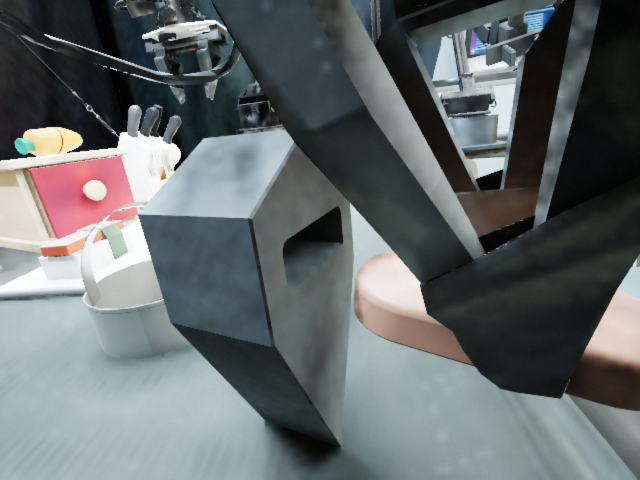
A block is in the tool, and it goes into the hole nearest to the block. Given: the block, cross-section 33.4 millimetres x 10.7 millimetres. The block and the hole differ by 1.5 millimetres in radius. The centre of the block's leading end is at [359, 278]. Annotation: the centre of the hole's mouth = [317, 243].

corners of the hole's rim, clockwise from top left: [281, 243], [340, 204], [343, 243], [288, 294]
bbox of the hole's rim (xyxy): [281, 204, 343, 294]
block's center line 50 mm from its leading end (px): [574, 327]
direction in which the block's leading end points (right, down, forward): [-0.90, -0.17, 0.40]
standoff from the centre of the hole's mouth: 12.0 mm
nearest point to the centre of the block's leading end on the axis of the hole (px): [357, 246]
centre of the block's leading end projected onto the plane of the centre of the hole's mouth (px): [321, 274]

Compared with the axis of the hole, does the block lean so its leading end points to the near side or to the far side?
near side

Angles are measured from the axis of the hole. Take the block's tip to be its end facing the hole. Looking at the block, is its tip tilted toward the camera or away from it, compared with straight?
toward

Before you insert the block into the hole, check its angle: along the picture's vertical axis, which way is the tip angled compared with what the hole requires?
Up

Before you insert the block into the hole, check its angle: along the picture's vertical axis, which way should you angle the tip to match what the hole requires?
Down

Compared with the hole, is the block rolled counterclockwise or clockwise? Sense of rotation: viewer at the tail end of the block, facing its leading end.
clockwise

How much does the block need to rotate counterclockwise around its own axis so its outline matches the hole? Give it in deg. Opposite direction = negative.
2

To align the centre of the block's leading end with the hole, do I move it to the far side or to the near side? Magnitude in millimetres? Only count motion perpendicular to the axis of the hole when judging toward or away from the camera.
near side, 4.3 mm

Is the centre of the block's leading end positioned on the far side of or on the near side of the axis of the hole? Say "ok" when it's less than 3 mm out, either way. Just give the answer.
far side

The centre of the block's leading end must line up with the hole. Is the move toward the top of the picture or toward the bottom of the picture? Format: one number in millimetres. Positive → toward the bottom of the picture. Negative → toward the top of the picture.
-9.0

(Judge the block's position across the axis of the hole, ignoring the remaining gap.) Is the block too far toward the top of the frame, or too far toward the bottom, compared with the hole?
Too far toward the bottom
